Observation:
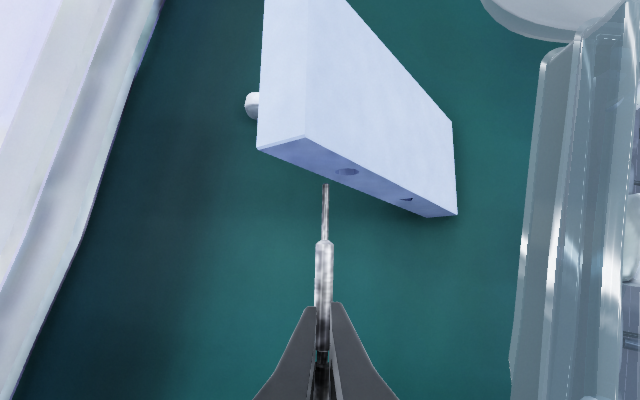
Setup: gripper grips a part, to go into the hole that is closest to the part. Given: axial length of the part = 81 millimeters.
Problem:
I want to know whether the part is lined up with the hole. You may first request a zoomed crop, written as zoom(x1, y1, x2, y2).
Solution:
zoom(250, 120, 400, 270)
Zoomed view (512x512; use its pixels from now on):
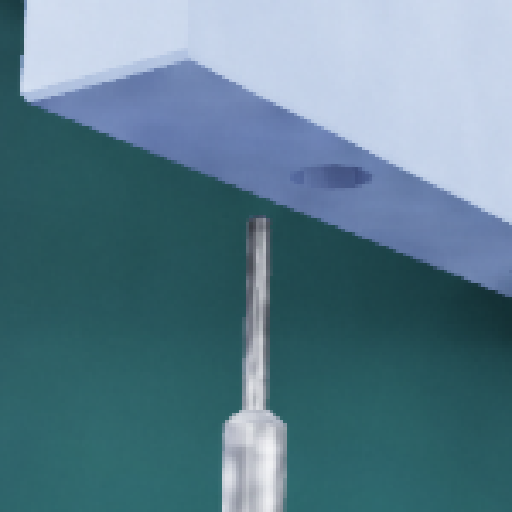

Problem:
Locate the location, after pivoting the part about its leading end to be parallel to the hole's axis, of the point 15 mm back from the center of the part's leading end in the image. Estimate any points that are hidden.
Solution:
[257, 377]

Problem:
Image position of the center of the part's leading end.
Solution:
[259, 216]

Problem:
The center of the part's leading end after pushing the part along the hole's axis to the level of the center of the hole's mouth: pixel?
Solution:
[259, 183]

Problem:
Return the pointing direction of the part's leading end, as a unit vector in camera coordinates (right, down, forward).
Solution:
[0.02, -1.00, 0.08]

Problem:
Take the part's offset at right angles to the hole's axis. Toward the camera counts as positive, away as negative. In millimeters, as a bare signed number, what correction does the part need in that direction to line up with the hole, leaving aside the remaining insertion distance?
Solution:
2.0

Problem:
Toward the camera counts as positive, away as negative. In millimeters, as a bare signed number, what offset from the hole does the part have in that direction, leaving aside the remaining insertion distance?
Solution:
-2.0

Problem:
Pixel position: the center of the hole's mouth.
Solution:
[331, 177]

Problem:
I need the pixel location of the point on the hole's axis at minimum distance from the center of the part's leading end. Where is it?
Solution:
[331, 211]

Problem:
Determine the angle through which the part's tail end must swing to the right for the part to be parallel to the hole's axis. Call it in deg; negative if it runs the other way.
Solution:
1

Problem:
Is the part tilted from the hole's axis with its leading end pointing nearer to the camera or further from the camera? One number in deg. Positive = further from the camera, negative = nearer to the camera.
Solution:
-8
